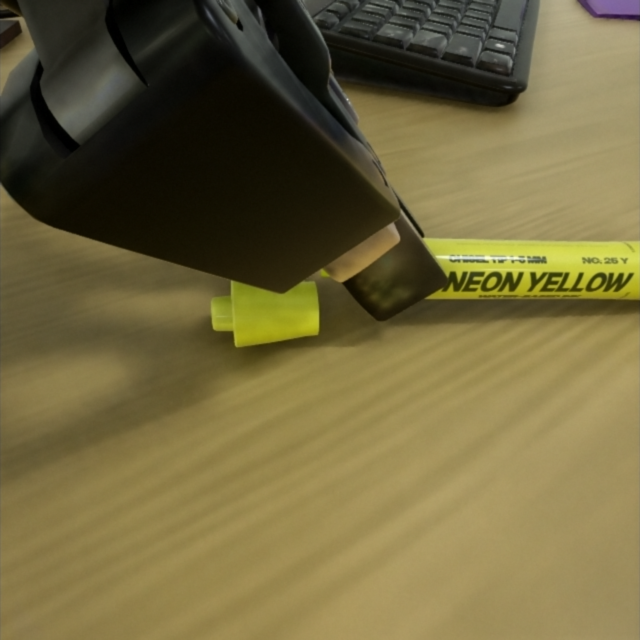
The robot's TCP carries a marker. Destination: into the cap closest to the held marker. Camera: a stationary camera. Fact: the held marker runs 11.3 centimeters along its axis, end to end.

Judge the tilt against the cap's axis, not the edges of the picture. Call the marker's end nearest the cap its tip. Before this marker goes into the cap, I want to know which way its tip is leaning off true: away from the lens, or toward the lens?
Toward the lens

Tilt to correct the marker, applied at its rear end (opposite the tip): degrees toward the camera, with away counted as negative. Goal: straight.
3°

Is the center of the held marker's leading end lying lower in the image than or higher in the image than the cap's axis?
higher

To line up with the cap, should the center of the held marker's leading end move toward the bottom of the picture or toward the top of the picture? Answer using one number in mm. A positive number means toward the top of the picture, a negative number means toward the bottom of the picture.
-10.5

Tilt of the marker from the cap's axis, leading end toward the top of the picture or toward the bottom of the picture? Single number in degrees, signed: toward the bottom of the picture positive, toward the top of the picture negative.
-3

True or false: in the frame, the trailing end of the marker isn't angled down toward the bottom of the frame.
False

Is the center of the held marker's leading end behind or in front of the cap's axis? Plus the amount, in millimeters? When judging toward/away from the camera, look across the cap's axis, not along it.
Hard to tell from this view: somewhere between 8.0 mm in front and 2.0 mm behind. A closer look or another angle would help.
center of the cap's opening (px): (315,308)
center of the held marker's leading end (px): (320,269)
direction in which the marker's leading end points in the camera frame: [-0.98, 0.01, -0.18]
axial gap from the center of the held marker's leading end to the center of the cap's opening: 1.7 mm
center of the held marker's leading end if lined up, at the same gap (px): (321,307)
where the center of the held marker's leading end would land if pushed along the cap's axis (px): (314,269)
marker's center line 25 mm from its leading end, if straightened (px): (410,264)
